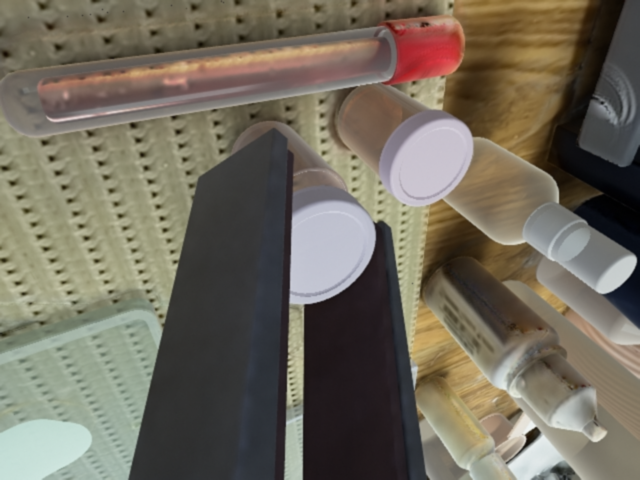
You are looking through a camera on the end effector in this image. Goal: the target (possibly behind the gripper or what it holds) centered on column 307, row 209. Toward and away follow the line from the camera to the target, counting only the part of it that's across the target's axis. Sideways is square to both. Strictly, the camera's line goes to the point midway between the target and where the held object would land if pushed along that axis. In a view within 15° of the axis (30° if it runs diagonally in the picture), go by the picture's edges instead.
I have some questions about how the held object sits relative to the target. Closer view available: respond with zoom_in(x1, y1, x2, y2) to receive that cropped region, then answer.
zoom_in(120, 90, 400, 370)
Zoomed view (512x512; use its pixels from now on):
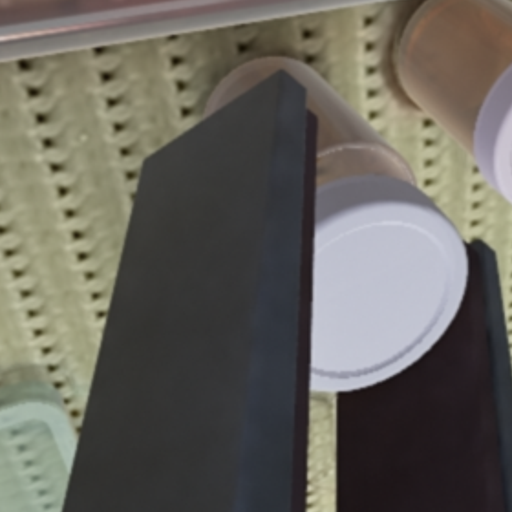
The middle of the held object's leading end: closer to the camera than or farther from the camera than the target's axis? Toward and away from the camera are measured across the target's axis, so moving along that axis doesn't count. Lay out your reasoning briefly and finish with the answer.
Leading end at (346, 274), target at (343, 218)
Gap along the axis ≈ 16.9 mm
Pushed straight on, it lands at (292, 197)
Its miss has a component of 47.4 px closer to the camera
Scale that way ≈ 6.52 px/mm
Offset = 47.4 / 6.52 = 7.3 mm
Answer: closer
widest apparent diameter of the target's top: 170 px
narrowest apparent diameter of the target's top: 133 px
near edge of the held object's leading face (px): (290, 201)
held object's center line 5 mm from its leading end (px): (366, 300)
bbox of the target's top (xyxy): [263, 141, 419, 289]
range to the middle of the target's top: 10.7 cm
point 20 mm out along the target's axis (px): (413, 310)
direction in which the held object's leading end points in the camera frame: [-0.41, -0.54, 0.74]
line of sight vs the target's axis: 39°
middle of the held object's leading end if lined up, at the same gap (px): (401, 294)
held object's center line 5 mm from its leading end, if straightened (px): (365, 300)
